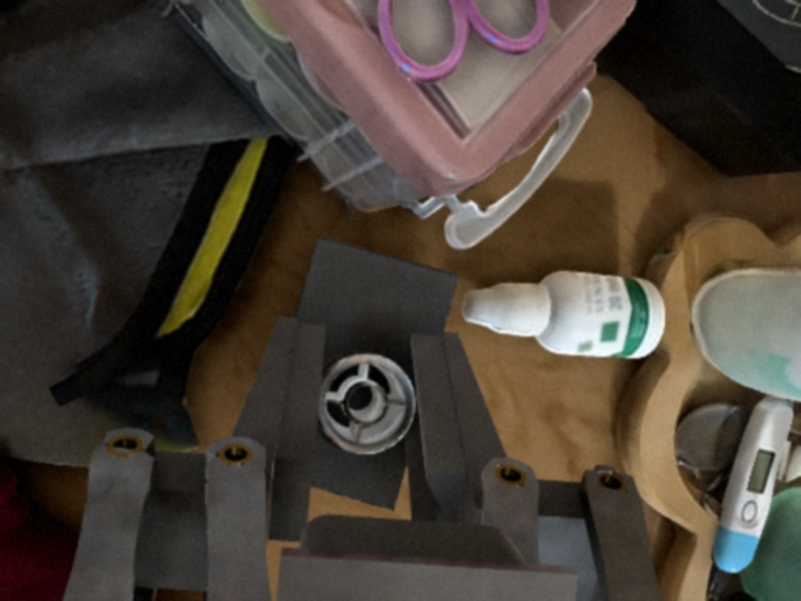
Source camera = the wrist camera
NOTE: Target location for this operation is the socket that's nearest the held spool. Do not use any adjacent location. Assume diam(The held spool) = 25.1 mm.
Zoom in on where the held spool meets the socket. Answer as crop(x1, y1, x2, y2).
crop(250, 300, 430, 480)
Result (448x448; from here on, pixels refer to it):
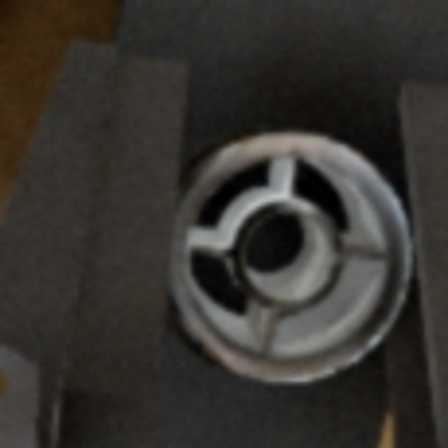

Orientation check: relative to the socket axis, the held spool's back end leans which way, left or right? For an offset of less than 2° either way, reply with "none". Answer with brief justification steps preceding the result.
Leading end at [266, 235]
30 mm back along its center line: [285, 254]
If it were straight, that would be at [232, 266]
The difference has a component of 52.5 px right
At about 9.98 px/mm, that's 52.5 / 9.98 = 5.3 mm
Its back end leans asin(5.3 / 30) = 10° that way, so its leading end points left
Answer: Right

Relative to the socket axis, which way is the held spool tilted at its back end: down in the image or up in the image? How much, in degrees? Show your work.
Leading end at [266, 235]
30 mm back along its center line: [285, 254]
If it were straight, that would be at [232, 266]
The difference has a component of 11.9 px up in the image
At about 10.06 px/mm, that's 11.9 / 10.06 = 1.2 mm
Its back end leans asin(1.2 / 30) = 2° that way, so its leading end points down in the image
Answer: 2° up

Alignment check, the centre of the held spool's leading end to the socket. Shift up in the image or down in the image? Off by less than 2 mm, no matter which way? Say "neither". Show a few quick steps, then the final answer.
Leading end at [266, 235], socket at [258, 265]
Gap along the axis ≈ 4.9 mm
Pushed straight in, it lands at [271, 231]
Its miss has a component of 34.1 px up in the image
Scale that way ≈ 8.51 px/mm
Offset = 34.1 / 8.51 = 4.0 mm
Answer: Down

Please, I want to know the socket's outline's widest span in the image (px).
220

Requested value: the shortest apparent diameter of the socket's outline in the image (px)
216

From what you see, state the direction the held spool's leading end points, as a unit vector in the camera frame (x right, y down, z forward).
[-0.12, 0.06, 0.99]

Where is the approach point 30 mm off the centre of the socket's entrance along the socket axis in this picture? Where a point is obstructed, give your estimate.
[224, 300]

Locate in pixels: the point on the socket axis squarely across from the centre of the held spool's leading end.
[253, 270]
